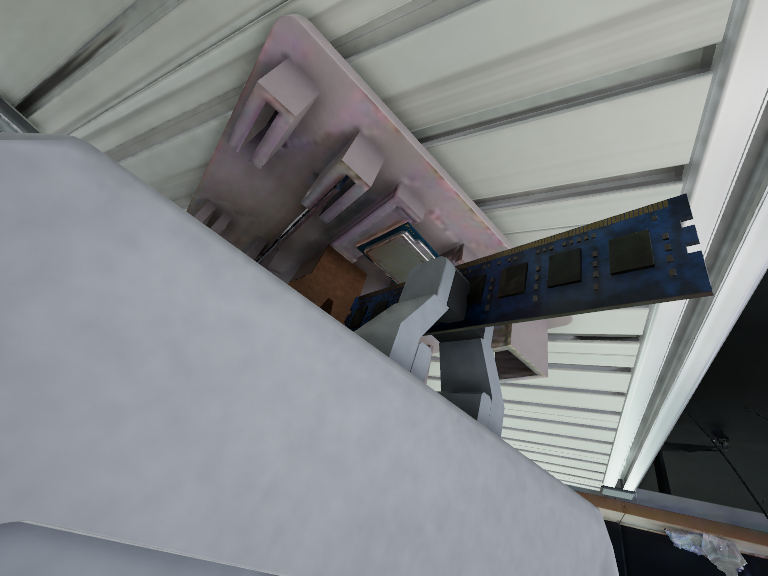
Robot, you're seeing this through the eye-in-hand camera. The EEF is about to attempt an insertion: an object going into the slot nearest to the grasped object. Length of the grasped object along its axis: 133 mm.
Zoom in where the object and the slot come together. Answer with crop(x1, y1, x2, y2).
crop(190, 60, 550, 420)
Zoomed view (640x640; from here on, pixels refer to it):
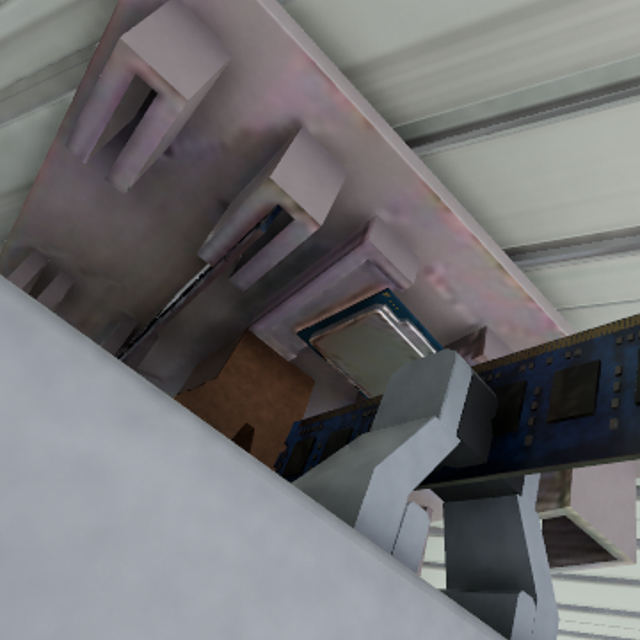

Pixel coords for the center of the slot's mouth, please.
[229, 471]

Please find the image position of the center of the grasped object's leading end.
[276, 465]

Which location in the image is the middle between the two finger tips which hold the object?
[471, 396]

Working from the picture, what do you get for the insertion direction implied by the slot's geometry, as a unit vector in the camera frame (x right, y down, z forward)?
[-0.65, 0.30, 0.70]

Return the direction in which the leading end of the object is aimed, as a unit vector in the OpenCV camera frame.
[-0.66, 0.21, 0.72]

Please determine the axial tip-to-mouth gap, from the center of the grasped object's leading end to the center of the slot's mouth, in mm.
19.5

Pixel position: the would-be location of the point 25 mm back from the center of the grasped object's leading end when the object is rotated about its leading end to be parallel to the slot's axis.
[331, 442]

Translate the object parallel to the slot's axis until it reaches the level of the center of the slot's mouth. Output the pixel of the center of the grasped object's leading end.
[241, 479]

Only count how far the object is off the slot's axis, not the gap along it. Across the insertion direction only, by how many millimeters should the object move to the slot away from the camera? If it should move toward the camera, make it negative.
-2.8 mm

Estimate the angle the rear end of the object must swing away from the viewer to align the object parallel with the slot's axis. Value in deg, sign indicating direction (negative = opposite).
1.6

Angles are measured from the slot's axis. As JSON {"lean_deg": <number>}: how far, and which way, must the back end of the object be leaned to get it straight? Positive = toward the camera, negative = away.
{"lean_deg": -1.6}

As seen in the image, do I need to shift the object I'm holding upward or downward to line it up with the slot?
upward

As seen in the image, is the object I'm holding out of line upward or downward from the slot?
downward
